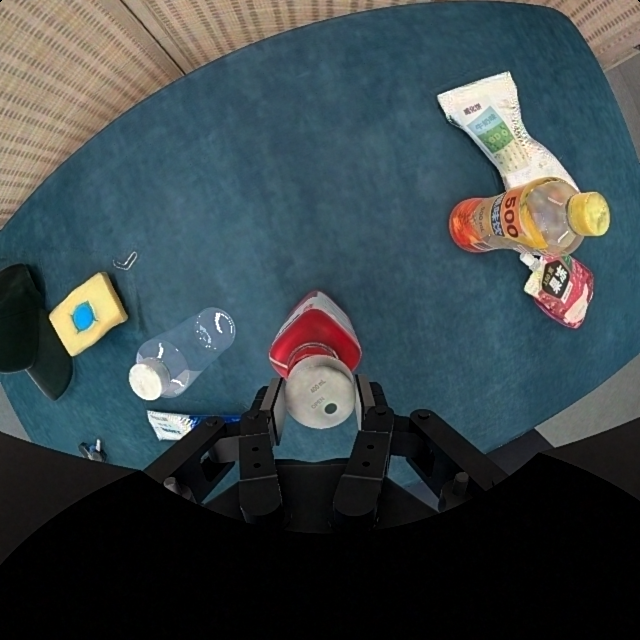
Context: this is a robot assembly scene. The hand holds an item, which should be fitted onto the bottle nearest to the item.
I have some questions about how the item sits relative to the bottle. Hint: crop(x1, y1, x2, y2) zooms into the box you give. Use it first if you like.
crop(260, 300, 390, 430)
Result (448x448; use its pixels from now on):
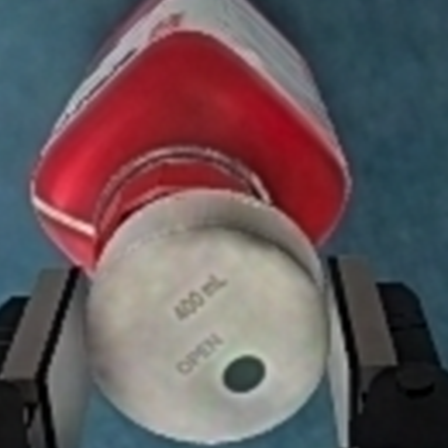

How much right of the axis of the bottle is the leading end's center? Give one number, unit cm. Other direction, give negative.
0.51

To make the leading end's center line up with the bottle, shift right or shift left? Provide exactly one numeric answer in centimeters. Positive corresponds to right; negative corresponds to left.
-0.51

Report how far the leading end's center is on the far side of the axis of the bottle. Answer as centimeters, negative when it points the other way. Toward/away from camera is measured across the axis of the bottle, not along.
-0.29

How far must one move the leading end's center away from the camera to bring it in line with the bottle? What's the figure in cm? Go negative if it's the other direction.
0.29
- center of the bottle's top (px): (182, 269)
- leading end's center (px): (209, 296)
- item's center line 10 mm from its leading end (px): (208, 321)
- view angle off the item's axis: 25°
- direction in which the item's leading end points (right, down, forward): [0.03, -0.23, 0.97]
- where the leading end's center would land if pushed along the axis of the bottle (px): (210, 256)
